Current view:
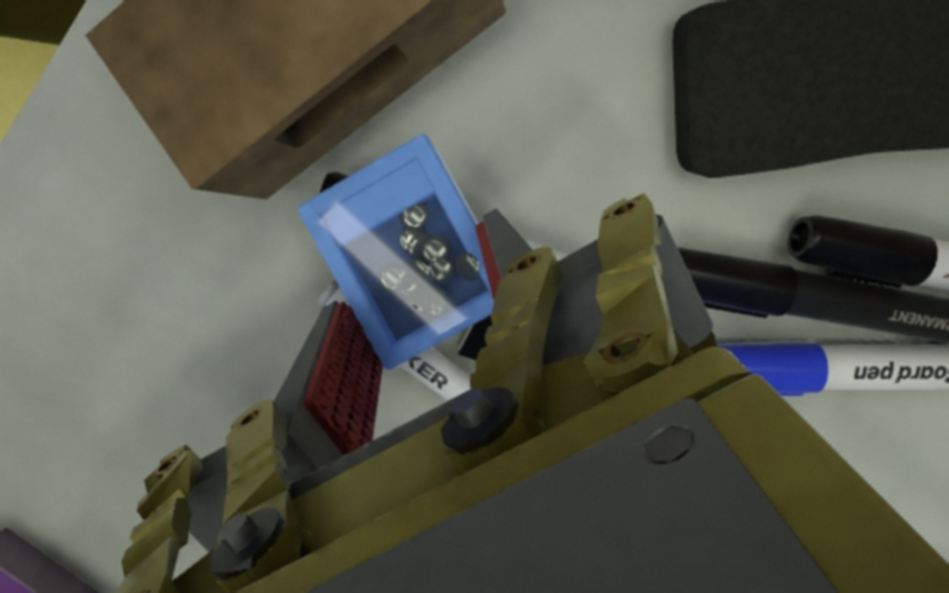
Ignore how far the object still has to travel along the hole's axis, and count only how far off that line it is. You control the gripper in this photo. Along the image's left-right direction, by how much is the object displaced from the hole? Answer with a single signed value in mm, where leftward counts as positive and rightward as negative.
+7.0 mm
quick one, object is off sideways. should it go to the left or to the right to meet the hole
to the right
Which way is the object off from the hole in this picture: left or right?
left
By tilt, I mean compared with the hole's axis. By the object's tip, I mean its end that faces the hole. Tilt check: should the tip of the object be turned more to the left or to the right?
left
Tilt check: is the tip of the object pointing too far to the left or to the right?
right
